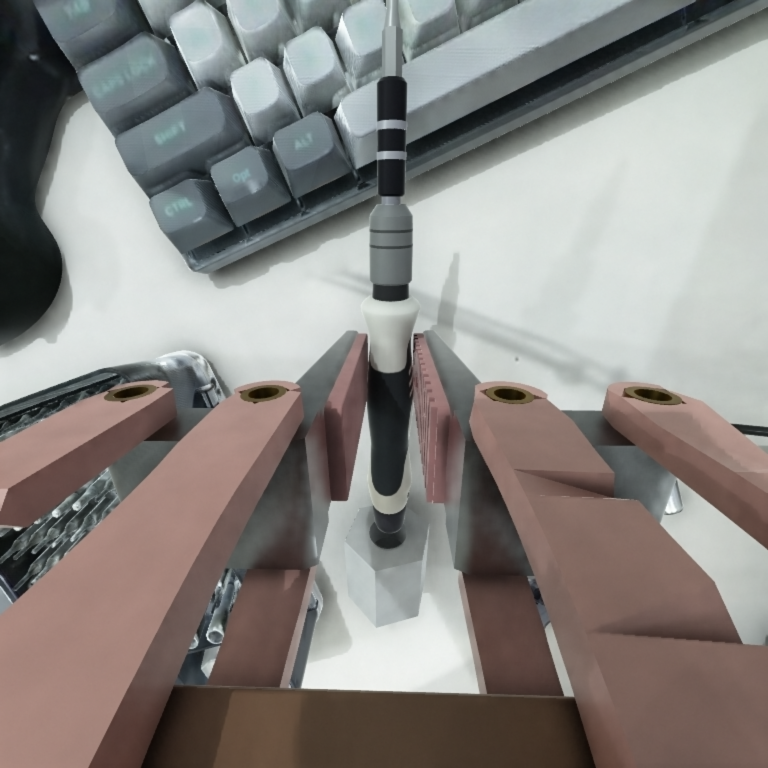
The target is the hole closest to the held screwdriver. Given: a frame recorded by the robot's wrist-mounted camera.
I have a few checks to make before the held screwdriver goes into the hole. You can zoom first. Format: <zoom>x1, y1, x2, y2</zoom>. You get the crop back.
<zoom>270, 410, 460, 600</zoom>
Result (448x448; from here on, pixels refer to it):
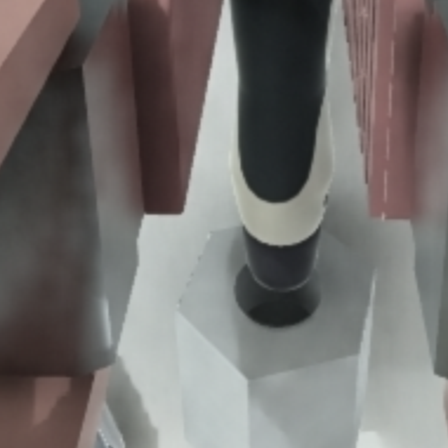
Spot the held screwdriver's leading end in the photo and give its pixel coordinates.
(281, 271)
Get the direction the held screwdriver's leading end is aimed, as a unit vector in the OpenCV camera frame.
[0.00, 0.87, 0.49]
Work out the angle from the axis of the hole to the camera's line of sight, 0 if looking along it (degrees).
40
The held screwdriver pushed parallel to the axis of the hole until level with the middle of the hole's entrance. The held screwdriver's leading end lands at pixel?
(281, 290)
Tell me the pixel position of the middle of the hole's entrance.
(278, 287)
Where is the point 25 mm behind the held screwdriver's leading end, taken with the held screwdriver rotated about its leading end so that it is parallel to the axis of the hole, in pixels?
(282, 160)
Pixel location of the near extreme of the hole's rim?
(278, 327)
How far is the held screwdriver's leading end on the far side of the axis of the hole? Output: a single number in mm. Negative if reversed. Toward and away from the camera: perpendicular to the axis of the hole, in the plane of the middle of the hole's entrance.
-0.5
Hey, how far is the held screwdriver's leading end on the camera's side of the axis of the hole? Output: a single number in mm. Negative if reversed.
0.5
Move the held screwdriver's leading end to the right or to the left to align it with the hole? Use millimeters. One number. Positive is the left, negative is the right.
0.5
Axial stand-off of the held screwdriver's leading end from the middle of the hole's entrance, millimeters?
4.8 mm
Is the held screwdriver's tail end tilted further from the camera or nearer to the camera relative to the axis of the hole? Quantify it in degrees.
3° nearer
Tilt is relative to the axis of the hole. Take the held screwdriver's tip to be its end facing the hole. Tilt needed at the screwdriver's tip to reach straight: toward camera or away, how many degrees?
Toward, 3°
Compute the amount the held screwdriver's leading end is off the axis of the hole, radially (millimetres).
0.7
